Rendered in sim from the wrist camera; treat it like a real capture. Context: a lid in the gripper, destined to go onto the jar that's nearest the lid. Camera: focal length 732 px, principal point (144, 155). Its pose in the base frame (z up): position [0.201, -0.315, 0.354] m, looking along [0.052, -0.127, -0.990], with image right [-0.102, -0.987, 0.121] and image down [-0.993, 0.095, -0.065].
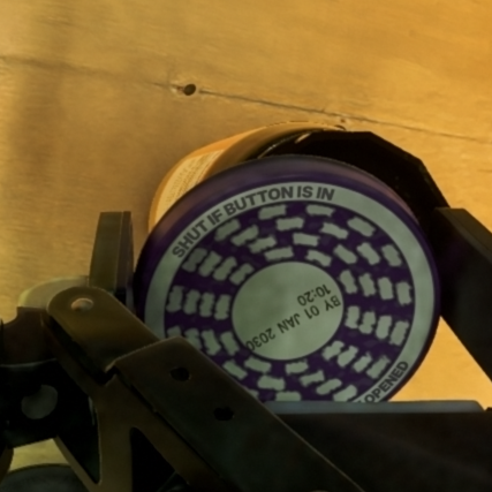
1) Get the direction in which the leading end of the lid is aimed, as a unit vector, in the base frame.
[0.38, -0.13, -0.92]
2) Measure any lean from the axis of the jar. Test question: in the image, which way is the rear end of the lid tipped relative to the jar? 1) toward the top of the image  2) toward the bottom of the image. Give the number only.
2
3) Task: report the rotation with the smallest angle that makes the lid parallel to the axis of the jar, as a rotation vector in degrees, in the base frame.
[8, 22, 0]
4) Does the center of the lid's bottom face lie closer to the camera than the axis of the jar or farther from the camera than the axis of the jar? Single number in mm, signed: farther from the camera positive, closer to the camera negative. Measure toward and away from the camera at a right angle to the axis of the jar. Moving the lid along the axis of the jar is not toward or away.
-21.2
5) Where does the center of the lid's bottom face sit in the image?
(281, 295)
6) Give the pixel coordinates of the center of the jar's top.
(347, 244)
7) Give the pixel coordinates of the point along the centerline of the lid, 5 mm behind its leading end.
(285, 307)
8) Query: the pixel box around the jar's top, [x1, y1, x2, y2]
[233, 130, 456, 362]
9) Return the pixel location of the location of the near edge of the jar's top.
(235, 216)
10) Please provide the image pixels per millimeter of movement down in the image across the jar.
3.9
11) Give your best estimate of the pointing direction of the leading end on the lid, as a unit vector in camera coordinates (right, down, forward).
[-0.02, -0.33, 0.94]
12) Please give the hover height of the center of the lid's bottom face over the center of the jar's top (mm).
21.1 mm
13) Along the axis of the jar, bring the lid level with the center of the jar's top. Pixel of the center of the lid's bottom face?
(255, 284)
